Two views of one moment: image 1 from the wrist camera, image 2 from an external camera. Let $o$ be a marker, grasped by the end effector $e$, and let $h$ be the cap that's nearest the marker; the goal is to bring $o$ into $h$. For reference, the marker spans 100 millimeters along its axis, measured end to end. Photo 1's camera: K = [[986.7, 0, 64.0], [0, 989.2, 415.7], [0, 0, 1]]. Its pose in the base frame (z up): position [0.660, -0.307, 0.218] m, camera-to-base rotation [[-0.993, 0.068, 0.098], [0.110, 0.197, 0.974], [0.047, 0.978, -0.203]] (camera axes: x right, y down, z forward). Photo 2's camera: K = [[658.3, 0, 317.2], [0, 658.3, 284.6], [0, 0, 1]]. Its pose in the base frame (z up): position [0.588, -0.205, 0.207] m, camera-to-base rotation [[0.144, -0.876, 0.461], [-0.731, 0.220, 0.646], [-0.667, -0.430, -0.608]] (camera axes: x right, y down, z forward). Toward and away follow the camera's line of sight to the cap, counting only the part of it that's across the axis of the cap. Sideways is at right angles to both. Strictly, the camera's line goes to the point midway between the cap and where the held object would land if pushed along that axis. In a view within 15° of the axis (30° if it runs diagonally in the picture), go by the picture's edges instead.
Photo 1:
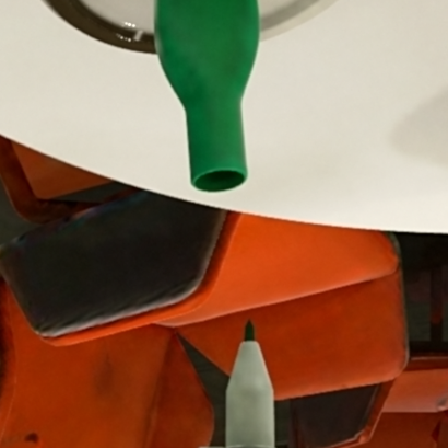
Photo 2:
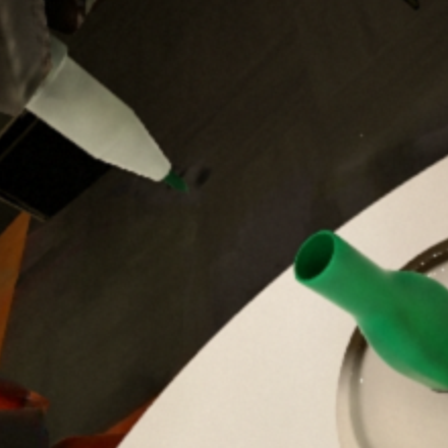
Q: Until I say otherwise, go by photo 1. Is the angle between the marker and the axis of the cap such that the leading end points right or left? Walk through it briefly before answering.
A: Leading end at (249, 317)
20 mm back along its center line: (249, 424)
If it were straight, that would be at (258, 424)
The difference has a component of 8.8 px left
At about 5.69 px/mm, that's 8.8 / 5.69 = 1.5 mm
Its rear end leans asin(1.5 / 20) = 4° that way, so its leading end points right
So: right
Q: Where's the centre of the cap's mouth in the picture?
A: (219, 180)
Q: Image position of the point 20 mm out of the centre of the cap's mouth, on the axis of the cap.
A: (227, 281)
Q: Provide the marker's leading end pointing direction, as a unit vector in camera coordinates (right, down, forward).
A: [0.03, -0.98, 0.21]
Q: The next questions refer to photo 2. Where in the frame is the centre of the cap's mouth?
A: (314, 256)
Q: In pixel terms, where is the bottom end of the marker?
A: (190, 192)
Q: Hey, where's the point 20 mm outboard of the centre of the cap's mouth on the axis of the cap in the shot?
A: (230, 198)
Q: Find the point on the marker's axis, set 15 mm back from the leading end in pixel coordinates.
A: (107, 128)
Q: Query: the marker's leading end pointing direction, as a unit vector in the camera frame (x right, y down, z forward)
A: [0.64, 0.50, 0.58]
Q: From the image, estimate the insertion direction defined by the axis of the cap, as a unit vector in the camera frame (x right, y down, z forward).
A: [0.67, 0.43, 0.61]
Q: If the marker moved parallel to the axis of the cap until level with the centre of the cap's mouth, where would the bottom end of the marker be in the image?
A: (311, 272)
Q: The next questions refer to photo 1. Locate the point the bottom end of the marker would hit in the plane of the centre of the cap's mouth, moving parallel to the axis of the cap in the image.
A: (237, 179)
